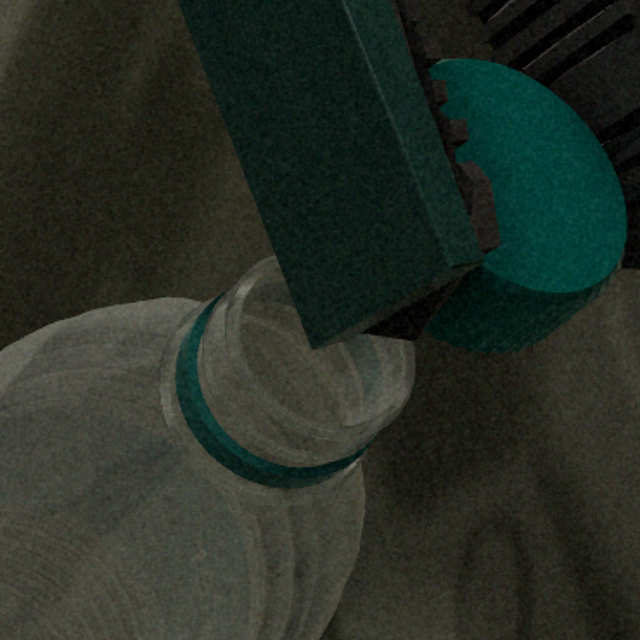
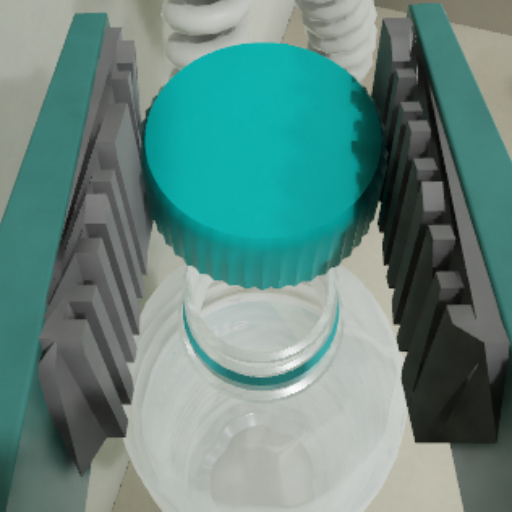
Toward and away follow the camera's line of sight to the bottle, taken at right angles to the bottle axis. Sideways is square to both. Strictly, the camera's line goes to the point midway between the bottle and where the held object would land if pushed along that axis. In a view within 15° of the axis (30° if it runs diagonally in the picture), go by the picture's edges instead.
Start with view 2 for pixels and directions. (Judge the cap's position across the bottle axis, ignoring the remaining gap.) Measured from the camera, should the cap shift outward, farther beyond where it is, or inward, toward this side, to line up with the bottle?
Inward
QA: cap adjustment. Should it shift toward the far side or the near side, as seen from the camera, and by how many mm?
Near side, 2 mm
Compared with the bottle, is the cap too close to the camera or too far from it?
Too far
